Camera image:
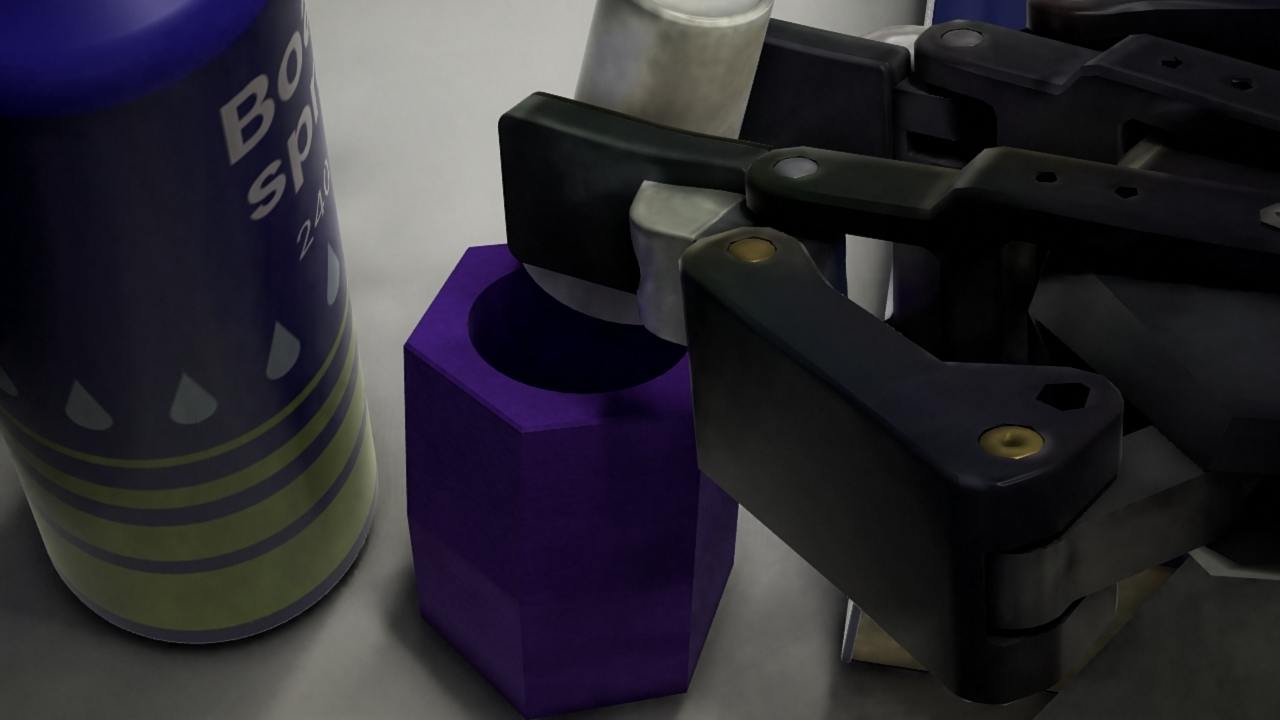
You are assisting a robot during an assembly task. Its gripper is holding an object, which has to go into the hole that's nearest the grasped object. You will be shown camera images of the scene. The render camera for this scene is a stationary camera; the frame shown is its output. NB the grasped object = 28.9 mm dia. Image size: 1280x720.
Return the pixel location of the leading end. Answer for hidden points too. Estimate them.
x=621, y=253

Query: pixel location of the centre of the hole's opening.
x=581, y=324

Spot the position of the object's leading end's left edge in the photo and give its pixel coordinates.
x=515, y=237

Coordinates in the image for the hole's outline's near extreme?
x=578, y=394

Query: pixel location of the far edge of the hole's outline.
x=584, y=258

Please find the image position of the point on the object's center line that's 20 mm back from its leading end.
x=650, y=138

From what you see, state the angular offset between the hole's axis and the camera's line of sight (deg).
54

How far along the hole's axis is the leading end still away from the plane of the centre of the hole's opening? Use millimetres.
6 mm

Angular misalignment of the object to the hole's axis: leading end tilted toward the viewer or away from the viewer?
away

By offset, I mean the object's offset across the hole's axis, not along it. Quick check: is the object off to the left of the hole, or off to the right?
It's off to the right.

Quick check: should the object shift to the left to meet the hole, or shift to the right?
It should shift to the left.

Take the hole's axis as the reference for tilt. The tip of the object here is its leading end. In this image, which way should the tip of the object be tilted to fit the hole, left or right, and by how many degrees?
Right, 9 degrees

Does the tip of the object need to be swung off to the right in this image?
Yes.

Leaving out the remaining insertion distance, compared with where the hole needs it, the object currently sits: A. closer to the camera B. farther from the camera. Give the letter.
B

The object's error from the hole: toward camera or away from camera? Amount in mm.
Away from camera, 8 mm.
